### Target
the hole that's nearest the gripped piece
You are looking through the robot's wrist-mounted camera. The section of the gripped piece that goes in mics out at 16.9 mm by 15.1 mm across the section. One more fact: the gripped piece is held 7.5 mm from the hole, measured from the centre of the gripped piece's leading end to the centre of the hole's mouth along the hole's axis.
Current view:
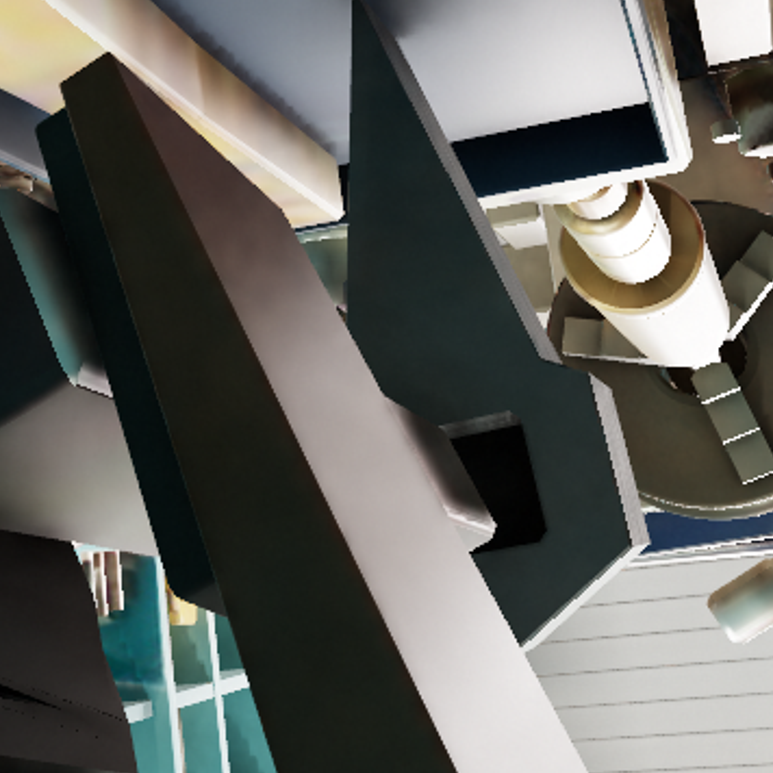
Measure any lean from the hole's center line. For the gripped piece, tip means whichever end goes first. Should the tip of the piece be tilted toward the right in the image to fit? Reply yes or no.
no
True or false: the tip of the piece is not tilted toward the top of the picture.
True
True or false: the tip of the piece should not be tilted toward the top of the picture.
False
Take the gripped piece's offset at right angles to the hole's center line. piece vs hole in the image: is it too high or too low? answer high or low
low
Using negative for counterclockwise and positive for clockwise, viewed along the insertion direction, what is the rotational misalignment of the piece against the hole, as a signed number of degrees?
-18°
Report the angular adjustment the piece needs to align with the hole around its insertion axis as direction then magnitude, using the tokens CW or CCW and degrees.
CW 18
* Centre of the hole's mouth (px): (463, 487)
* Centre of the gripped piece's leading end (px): (414, 512)
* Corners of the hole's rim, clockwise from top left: (382, 438), (518, 408), (549, 540), (408, 566)
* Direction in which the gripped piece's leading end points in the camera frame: [0.42, 0.32, 0.85]
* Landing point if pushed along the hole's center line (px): (428, 512)
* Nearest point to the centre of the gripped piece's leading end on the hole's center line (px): (450, 486)
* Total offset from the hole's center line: 5.5 mm
